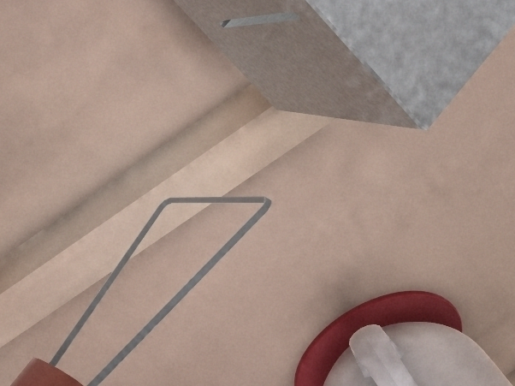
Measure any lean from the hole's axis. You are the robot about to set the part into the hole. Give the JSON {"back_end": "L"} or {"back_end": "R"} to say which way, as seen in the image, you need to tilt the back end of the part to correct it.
{"back_end": "L"}

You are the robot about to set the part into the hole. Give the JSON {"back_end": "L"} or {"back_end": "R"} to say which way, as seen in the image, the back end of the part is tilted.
{"back_end": "R"}

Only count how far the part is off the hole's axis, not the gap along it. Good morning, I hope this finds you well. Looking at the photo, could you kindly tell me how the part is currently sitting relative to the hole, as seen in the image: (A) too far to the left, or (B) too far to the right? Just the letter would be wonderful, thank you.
B

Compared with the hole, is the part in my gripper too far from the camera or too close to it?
It's too close to the camera.

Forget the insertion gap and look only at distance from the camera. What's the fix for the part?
Move it away from the camera.

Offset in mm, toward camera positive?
6.4 mm

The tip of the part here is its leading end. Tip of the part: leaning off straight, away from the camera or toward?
Away

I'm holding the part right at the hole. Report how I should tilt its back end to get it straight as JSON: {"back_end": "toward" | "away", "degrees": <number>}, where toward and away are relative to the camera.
{"back_end": "away", "degrees": 16}

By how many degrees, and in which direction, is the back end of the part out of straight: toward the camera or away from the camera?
16°, toward the camera
